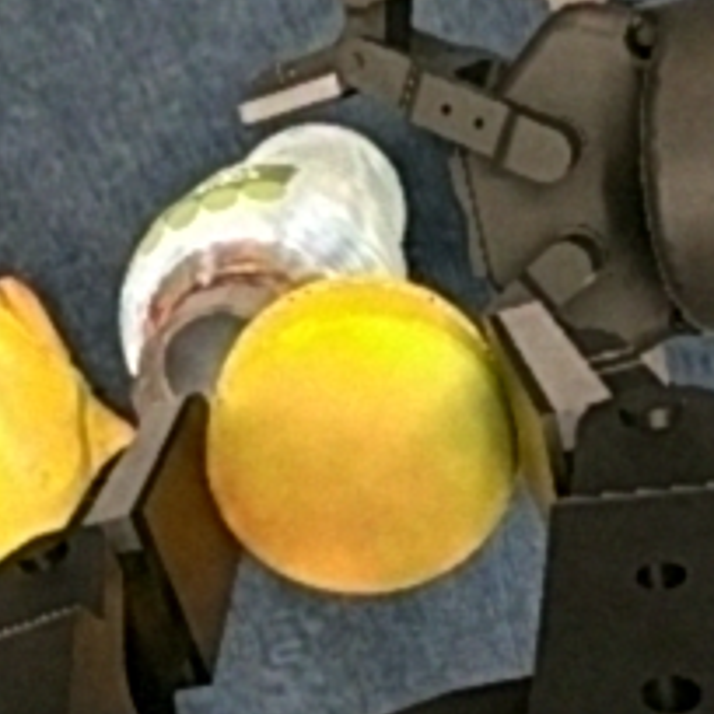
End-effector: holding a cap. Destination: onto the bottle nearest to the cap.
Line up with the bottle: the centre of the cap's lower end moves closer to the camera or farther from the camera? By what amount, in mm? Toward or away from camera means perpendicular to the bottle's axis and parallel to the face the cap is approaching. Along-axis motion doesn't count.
Farther, 16.1 mm
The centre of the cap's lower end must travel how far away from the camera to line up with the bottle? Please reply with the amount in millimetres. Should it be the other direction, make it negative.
16.1
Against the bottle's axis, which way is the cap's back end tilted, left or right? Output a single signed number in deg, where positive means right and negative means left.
4
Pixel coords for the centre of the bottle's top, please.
(224, 397)
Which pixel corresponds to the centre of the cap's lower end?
(357, 412)
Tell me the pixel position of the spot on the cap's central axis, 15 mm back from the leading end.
(360, 459)
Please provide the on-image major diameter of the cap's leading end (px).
282 px
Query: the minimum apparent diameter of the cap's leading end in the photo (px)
258 px
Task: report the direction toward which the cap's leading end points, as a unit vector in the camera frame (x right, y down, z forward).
[0.07, -0.40, 0.91]
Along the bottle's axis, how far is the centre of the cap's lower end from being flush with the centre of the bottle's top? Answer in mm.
26.4 mm
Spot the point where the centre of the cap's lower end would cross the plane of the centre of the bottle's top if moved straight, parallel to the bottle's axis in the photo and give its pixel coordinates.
(366, 354)
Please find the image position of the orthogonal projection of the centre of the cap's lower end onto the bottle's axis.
(190, 460)
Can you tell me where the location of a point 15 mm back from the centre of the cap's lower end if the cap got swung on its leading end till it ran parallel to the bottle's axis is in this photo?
(350, 456)
